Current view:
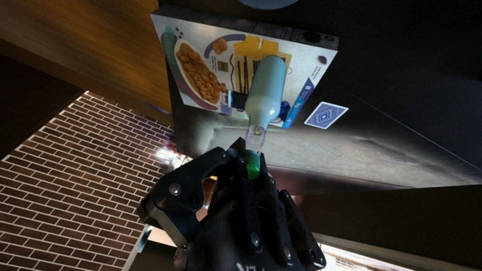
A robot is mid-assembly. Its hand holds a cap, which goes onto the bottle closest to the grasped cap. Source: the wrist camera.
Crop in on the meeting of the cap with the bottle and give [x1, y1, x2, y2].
[200, 100, 300, 200]
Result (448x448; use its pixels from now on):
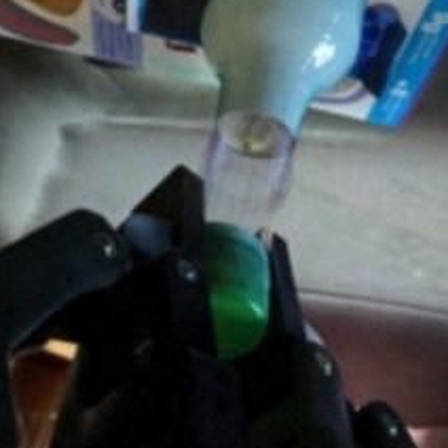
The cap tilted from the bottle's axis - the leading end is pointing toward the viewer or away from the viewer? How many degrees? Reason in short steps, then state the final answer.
If it were straight, the cap would be seen about 68° from end-on
It's seen about 45° from end-on
Its rear end leans 68 - 45 = 23° toward the viewer, so its leading end points away from the viewer
Answer: Away, 23°
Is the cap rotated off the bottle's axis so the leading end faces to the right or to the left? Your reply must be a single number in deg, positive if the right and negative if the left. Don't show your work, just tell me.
-8
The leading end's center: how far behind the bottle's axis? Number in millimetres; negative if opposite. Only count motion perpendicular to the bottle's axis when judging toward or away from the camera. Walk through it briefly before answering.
Leading end at (214, 260), bottle at (229, 239)
Gap along the axis ≈ 6.2 mm
Pushed straight on, it lands at (220, 237)
Its miss has a component of 0.2 px away from the viewer
Scale that way ≈ 1.64 px/mm
Offset = 0.2 / 1.64 = 0.1 mm
Answer: 0.1
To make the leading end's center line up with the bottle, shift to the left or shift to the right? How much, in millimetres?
Right, 2.3 mm
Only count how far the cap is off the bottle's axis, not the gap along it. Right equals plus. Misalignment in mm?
-2.3 mm
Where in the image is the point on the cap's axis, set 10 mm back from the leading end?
(213, 291)
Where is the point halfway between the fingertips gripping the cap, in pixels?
(209, 222)
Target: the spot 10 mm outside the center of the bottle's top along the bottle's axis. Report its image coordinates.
(220, 276)
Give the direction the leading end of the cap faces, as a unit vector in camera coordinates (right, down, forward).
[0.08, -0.59, 0.80]
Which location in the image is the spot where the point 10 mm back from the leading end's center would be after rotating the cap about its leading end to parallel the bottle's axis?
(204, 298)
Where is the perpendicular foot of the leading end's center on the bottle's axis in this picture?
(223, 262)
